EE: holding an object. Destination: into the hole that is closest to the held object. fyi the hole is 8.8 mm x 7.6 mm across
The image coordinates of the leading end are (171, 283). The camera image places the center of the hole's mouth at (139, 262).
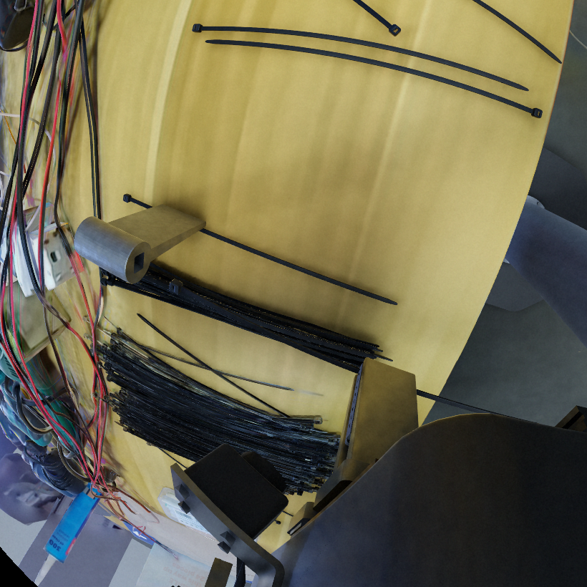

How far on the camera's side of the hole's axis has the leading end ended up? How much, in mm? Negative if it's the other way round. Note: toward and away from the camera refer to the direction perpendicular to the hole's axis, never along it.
-5.1

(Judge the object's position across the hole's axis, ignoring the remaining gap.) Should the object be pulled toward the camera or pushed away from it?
pulled

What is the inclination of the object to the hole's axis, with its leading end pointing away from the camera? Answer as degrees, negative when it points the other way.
+1

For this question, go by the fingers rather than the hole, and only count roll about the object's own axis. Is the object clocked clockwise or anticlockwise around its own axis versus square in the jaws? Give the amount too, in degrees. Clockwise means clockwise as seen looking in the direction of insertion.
Unclear from this view: probably between 35 deg clockwise and 7 deg anticlockwise. I'd look again from closer, or from another side.

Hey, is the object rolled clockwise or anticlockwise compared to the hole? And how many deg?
Unclear from this view: somewhere between 16 deg clockwise and 26 deg anticlockwise. A closer look or another angle would help.

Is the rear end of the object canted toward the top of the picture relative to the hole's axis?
no

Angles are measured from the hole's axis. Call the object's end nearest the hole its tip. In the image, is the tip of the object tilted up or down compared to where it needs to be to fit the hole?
up

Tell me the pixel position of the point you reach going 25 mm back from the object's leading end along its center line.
(216, 308)

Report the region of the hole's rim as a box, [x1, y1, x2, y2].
[133, 251, 144, 274]

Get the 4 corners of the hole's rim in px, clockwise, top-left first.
(134, 257), (144, 251), (143, 268), (133, 274)

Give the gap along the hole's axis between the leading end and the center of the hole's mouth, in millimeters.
17.8

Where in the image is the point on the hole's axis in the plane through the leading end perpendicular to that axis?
(168, 277)

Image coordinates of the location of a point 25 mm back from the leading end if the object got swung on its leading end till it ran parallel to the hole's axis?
(218, 304)

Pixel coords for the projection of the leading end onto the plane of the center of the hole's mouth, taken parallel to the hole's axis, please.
(142, 269)
